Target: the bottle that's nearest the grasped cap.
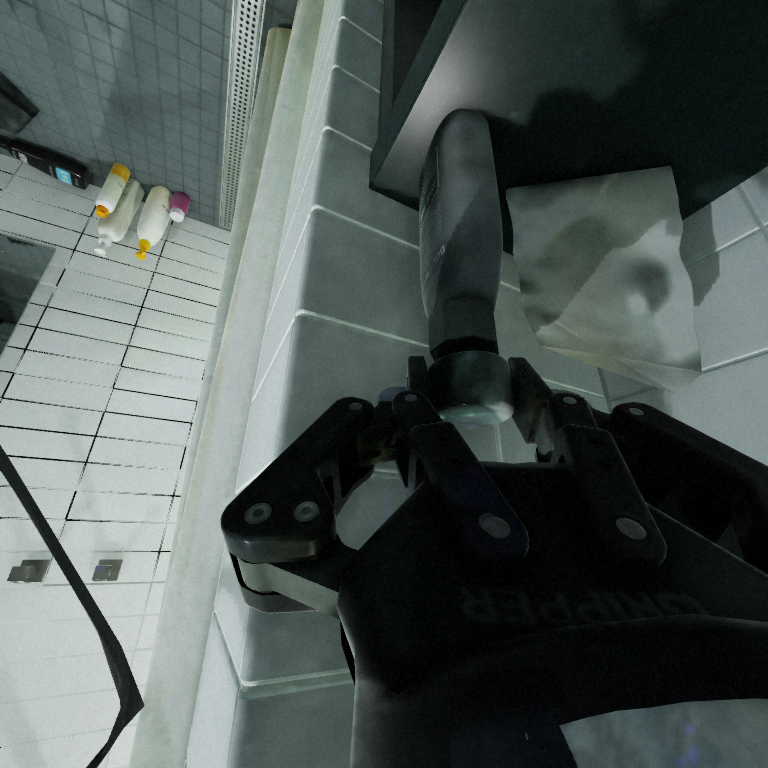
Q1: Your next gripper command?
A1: Shift the grasped cap 1.5 mm toward the camera. Then slide it straight on.
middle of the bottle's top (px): [464, 353]
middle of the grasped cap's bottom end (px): [466, 368]
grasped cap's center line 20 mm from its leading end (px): [470, 410]
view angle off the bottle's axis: 62 degrees
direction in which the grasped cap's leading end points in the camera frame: [0.02, -0.92, 0.39]
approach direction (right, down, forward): [0.02, -0.91, 0.40]
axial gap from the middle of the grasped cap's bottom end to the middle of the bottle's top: 6.6 mm
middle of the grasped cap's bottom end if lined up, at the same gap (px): [465, 366]
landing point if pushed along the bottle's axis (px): [465, 355]
